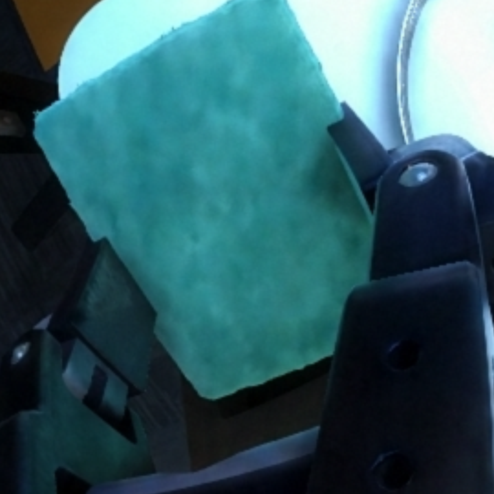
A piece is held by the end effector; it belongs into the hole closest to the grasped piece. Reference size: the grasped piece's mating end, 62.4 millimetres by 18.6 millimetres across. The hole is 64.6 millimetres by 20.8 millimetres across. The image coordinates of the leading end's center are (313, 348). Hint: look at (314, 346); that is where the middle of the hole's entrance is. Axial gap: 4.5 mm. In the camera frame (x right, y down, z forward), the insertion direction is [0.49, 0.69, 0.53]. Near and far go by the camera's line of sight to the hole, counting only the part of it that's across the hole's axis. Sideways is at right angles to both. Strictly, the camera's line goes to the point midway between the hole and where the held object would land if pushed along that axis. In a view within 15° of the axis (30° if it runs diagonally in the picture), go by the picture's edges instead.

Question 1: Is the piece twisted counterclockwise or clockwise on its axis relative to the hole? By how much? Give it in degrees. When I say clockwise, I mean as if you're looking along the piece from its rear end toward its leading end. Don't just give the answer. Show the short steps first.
Across its leading end, its midline runs from (217, 385) to (415, 302)
Matched to the hole, that would run from (217, 389) to (414, 299)
So it's rolled about 3° clockwise
Final answer: Clockwise, 3°

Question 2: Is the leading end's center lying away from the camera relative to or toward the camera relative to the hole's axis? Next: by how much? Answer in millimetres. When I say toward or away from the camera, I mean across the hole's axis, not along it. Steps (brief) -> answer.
Leading end at (313, 348), hole at (314, 346)
Gap along the axis ≈ 4.5 mm
Pushed straight in, it lands at (321, 356)
Its miss has a component of 11.9 px toward the camera
Scale that way ≈ 2.93 px/mm
Offset = 11.9 / 2.93 = 4.1 mm
Final answer: Toward, 4.1 mm

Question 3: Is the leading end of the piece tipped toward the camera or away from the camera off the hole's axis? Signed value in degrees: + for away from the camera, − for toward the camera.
-17

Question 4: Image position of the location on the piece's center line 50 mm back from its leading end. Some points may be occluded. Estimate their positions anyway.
(217, 179)

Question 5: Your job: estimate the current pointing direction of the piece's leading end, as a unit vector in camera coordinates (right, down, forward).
[0.45, 0.87, 0.22]

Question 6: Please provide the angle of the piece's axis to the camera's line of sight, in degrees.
56°

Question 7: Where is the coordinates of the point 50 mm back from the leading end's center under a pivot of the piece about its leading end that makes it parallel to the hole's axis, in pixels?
(196, 227)
